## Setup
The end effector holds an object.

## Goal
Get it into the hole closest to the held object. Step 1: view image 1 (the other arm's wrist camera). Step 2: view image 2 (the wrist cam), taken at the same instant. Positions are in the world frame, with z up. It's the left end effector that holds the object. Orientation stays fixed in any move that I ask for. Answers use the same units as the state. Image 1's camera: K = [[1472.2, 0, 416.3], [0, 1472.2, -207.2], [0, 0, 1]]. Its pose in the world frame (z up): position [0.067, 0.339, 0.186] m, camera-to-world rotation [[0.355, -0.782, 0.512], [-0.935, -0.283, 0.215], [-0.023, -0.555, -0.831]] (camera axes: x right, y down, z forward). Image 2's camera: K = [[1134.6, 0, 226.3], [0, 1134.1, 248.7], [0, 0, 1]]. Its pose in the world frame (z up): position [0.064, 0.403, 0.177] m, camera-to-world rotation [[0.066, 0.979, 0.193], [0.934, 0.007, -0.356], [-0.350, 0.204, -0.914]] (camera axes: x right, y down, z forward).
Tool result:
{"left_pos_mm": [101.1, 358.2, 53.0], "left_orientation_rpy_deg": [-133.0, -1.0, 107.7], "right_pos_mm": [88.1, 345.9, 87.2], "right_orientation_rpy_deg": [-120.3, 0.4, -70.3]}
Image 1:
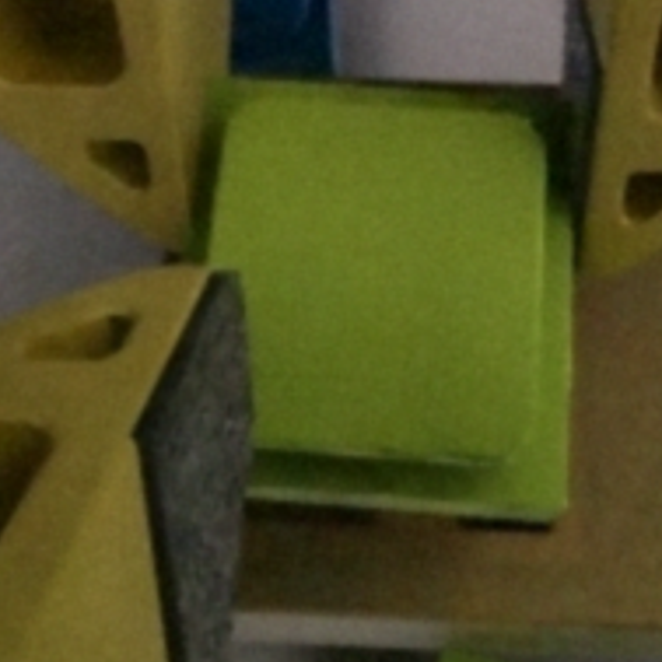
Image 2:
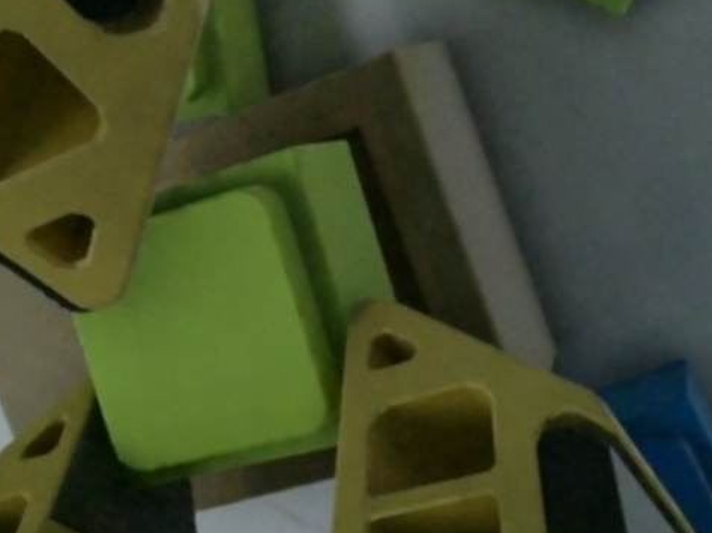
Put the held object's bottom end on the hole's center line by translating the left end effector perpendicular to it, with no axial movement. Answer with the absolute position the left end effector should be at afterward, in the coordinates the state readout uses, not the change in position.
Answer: [101.1, 358.1, 53.0]

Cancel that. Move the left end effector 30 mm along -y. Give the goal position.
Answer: [101.1, 328.2, 53.0]
